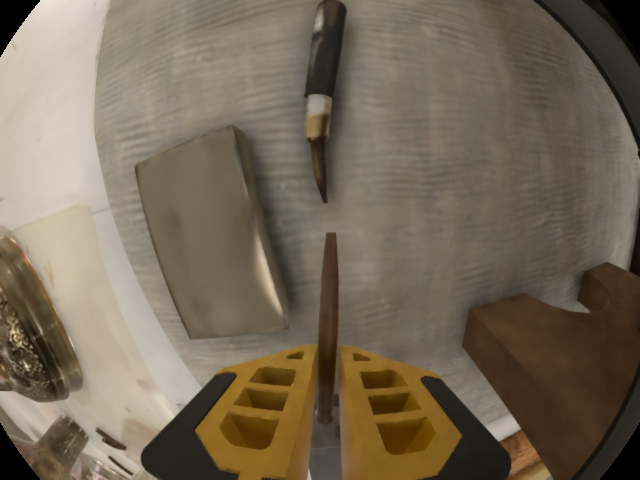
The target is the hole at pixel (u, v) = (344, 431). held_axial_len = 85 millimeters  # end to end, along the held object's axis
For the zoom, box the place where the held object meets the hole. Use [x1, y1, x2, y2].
[280, 350, 380, 450]
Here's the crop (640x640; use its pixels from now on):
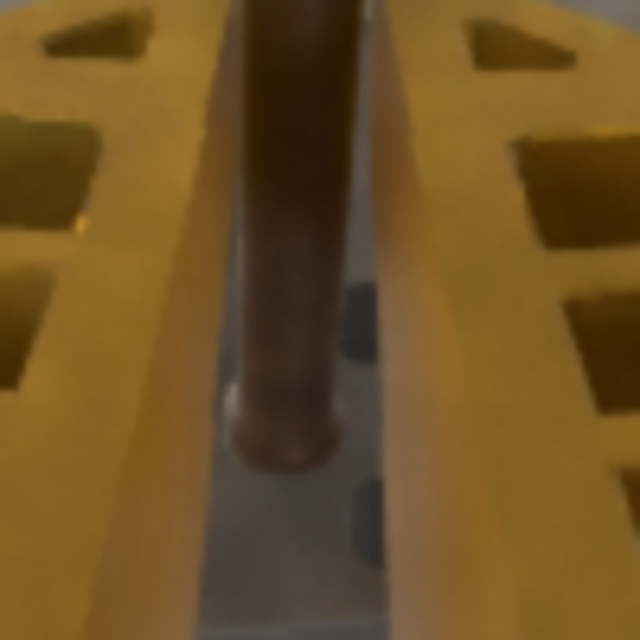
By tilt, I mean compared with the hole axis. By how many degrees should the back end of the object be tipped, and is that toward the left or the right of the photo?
3.6°, toward the left.
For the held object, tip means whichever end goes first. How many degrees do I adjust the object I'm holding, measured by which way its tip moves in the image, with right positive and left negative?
3.6°
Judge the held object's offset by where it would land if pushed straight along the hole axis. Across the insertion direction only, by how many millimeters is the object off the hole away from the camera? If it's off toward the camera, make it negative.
-3.8 mm
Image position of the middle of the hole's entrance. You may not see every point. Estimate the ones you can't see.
(413, 519)
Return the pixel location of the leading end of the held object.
(283, 436)
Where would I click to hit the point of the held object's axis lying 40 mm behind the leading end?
(301, 38)
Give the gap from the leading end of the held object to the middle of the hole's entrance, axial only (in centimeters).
1.85 cm
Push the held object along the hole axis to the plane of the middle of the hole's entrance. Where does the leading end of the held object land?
(293, 560)
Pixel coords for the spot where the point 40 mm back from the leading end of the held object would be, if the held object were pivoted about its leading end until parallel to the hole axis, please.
(255, 35)
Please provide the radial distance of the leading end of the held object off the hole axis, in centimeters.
1.02 cm
